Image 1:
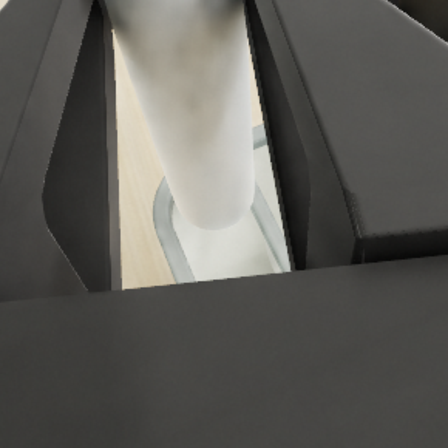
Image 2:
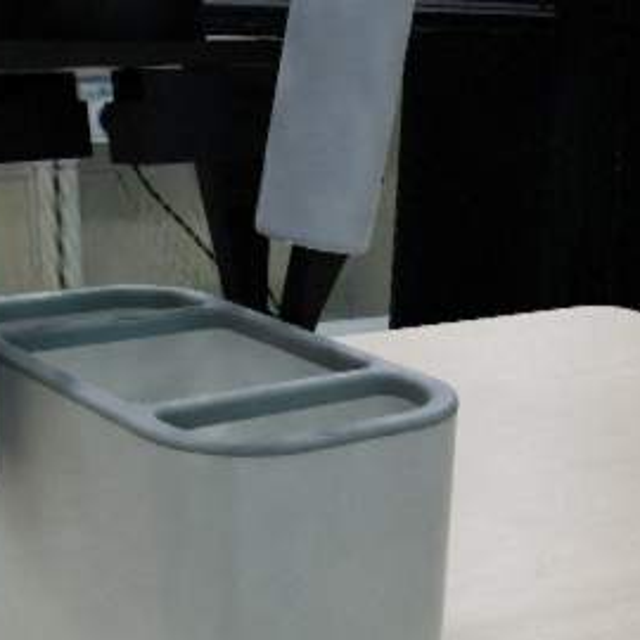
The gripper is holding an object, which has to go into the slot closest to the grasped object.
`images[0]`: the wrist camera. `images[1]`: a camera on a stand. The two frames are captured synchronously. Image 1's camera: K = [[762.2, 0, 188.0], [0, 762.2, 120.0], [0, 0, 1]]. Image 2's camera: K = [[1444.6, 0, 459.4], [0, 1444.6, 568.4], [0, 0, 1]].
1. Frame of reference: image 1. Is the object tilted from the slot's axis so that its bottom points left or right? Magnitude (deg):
0°
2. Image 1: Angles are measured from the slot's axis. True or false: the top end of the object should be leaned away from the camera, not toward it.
True
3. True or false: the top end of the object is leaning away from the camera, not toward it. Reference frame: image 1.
False
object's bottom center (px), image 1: (214, 193)
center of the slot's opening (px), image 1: (224, 242)
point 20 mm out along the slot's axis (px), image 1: (219, 217)
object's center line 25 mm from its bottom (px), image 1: (209, 166)
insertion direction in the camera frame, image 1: [0.13, 0.54, 0.83]
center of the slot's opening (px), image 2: (311, 405)
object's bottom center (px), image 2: (310, 242)
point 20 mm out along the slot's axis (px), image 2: (312, 315)
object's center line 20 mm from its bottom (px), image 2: (327, 146)
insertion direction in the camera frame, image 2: [-0.05, 0.92, 0.39]
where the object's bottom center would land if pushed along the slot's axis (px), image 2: (309, 405)
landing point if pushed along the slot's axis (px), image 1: (224, 241)
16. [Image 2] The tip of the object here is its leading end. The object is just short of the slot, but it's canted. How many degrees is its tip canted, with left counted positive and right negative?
+10°
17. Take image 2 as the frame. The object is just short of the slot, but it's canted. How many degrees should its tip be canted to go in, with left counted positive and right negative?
-10°
